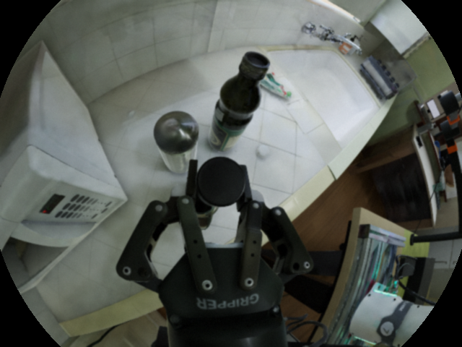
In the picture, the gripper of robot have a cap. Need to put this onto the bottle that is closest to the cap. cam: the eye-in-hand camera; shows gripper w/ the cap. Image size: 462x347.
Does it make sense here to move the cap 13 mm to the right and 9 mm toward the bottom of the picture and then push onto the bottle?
No. That move goes the wrong way. Tilt the cap's back end 2° to the left and 4° toward the top of the picture, pivoting on its lower end. Move the cap 13 mm to the left and 9 mm toward the bottom of the picture. Then push it straight on.
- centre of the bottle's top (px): (201, 197)
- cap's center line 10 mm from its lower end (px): (220, 182)
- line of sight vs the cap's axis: 13°
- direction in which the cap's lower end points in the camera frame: [-0.26, 0.18, 0.95]
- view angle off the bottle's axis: 7°

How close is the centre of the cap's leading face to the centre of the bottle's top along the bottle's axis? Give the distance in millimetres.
Hard to tell from nearly end-on: roughly 27 to 45 mm. A side view would settle it.
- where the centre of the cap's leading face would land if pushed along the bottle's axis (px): (214, 188)
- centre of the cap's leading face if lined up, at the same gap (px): (203, 193)
